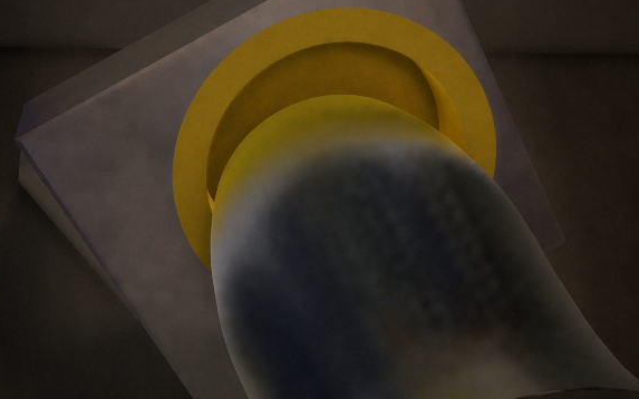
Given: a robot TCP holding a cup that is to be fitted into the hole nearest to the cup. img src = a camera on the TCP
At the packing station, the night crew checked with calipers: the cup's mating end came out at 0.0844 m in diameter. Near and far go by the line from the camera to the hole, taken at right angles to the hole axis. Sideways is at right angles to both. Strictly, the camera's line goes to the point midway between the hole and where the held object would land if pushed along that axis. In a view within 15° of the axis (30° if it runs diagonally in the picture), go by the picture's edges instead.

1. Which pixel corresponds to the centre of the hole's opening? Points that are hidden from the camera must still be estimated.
(338, 171)

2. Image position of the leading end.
(334, 209)

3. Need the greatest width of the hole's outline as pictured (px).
265 px

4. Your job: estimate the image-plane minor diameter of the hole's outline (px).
239 px

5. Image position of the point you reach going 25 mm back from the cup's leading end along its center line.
(351, 243)

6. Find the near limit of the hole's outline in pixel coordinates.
(275, 61)

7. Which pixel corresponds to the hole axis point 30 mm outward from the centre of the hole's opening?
(362, 209)

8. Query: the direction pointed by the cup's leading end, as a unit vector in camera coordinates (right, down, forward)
[-0.17, -0.32, 0.93]

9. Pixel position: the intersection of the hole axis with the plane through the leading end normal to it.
(340, 173)

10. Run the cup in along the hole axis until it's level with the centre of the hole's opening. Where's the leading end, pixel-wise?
(332, 207)

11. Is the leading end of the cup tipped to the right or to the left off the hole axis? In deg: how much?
0°

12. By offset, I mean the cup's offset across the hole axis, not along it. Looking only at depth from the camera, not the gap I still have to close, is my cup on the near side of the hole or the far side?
It's on the far side.

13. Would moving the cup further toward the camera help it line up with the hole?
Yes

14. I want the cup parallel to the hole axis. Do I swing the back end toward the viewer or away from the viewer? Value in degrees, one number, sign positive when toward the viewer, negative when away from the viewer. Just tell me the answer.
-1
